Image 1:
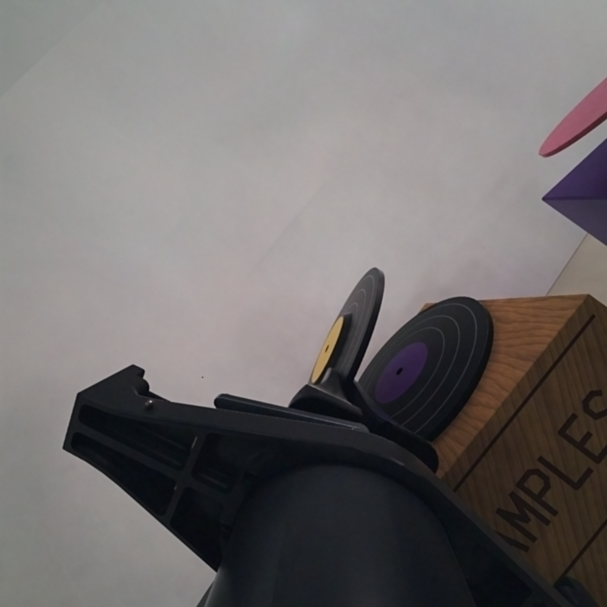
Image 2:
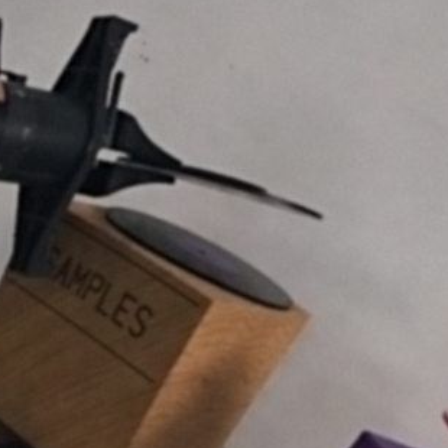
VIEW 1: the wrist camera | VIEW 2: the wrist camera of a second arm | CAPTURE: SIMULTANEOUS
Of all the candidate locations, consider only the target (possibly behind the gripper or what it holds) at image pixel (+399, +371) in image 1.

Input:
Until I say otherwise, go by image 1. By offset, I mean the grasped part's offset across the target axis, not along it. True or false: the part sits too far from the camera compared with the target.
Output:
True
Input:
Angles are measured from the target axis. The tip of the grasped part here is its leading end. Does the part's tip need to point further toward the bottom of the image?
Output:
Yes
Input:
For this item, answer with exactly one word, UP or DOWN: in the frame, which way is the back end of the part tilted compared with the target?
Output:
DOWN
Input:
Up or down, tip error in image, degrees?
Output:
Up 13°
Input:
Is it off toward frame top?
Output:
No
